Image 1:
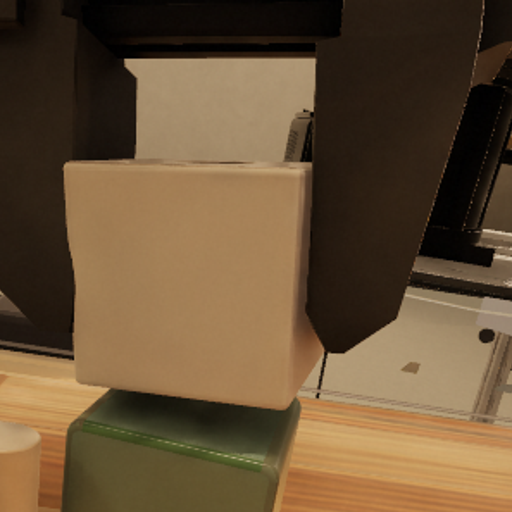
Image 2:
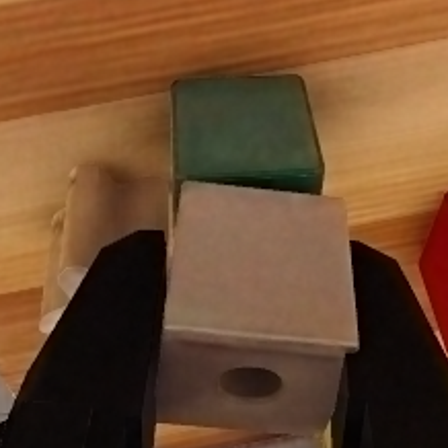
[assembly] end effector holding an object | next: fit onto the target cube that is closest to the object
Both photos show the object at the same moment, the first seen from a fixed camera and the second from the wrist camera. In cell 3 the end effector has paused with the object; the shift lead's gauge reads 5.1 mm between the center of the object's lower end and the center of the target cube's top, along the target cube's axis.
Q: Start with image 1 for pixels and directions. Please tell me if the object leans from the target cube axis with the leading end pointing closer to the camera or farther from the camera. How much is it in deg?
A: 1.1° closer
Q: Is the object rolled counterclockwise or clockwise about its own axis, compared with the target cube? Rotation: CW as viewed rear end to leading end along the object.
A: clockwise
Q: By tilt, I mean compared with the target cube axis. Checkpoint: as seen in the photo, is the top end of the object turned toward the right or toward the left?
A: left
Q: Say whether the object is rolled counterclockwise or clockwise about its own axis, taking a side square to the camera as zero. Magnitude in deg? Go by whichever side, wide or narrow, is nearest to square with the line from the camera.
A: 18.4° clockwise
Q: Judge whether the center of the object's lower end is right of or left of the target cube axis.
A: right
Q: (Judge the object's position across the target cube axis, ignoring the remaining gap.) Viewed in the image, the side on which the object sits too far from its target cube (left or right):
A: Right
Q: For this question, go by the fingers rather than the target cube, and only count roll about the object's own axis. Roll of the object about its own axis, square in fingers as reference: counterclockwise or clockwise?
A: clockwise
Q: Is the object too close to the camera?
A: No.
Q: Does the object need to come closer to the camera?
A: Yes.
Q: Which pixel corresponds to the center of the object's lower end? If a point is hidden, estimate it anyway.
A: (210, 367)
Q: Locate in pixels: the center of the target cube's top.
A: (197, 405)
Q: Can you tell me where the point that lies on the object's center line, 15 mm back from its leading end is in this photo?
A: (211, 267)
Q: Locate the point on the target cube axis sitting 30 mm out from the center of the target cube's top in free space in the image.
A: (228, 198)
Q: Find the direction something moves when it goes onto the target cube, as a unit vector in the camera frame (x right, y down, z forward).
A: [-0.15, 0.91, 0.38]
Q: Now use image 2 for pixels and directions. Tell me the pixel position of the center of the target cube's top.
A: (248, 226)
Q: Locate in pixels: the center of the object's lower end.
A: (253, 236)
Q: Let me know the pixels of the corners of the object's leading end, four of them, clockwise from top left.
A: (182, 177), (347, 196), (317, 289), (168, 273)
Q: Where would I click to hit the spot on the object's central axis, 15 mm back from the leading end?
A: (251, 308)
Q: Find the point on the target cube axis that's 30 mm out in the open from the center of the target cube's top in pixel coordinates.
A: (266, 373)
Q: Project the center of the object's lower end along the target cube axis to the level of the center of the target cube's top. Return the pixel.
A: (251, 215)
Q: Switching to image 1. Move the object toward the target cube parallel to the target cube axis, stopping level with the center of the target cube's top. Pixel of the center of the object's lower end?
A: (205, 399)
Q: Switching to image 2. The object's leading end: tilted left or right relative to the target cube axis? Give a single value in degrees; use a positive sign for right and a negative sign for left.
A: 7.6
